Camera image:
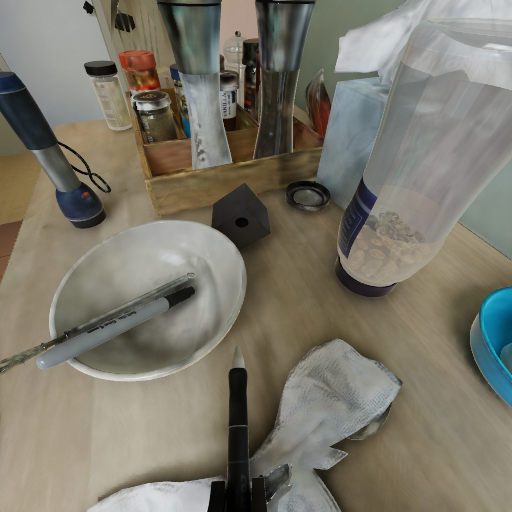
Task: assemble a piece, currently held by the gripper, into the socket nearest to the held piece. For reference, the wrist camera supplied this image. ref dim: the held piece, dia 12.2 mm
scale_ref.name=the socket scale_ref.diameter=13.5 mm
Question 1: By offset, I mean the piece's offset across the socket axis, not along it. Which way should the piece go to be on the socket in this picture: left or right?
right

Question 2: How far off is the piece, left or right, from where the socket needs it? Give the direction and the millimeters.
5.7 mm left

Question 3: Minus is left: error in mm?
-5.7 mm

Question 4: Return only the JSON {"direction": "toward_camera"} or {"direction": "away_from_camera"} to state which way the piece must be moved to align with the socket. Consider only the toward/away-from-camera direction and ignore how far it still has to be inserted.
{"direction": "toward_camera"}

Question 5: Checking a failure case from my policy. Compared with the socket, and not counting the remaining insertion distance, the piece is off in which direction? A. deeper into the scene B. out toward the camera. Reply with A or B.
A
